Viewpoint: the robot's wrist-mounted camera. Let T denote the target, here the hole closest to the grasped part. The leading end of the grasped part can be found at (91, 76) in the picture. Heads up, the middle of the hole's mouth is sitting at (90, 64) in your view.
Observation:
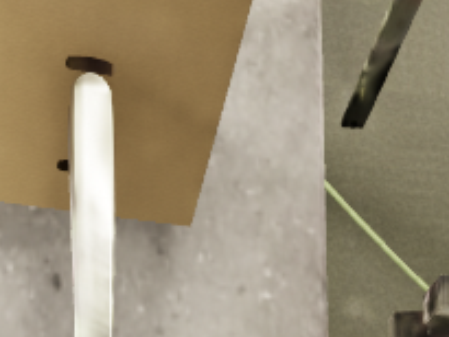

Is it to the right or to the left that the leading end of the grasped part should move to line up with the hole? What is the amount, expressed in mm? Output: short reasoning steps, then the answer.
Leading end at (91, 76), hole at (90, 64)
Gap along the axis ≈ 6.5 mm
Pushed straight in, it lands at (91, 59)
Its miss has a component of 0.9 px to the right
Scale that way ≈ 3.83 px/mm
Offset = 0.9 / 3.83 = 0.2 mm
Final answer: 0.2 mm left
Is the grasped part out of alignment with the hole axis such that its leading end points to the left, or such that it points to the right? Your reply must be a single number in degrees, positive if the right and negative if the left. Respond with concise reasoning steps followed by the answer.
Leading end at (91, 76)
50 mm back along its center line: (93, 217)
If it were straight, that would be at (88, 218)
The difference has a component of 4.6 px to the right
At about 4.3 px/mm, that's 4.6 / 4.3 = 1.1 mm
Its tail end leans asin(1.1 / 50) = 1° that way, so its leading end points to the left
Final answer: -1
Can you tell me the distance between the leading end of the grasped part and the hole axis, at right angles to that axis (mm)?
1.6
